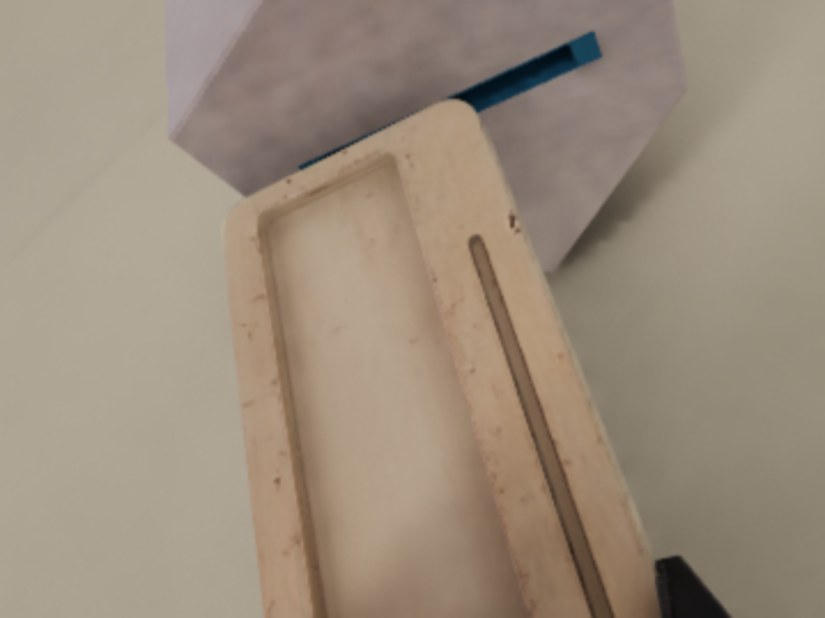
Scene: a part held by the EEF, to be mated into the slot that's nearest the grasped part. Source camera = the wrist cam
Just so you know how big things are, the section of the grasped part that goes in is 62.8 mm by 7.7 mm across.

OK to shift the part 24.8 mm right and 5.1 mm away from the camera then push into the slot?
Yes. It's already straight, so go ahead.
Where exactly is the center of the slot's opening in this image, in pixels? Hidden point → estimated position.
[444, 113]
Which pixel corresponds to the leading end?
[343, 160]
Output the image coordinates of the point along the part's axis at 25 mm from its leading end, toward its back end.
[366, 257]
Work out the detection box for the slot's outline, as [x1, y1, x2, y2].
[318, 43, 578, 174]
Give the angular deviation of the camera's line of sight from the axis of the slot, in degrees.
52
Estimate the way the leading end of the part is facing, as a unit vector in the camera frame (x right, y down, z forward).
[-0.21, -0.80, 0.56]
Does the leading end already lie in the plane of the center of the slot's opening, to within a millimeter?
No
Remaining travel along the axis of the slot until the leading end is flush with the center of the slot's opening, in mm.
9.5 mm
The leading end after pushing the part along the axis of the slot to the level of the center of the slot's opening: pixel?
[337, 127]
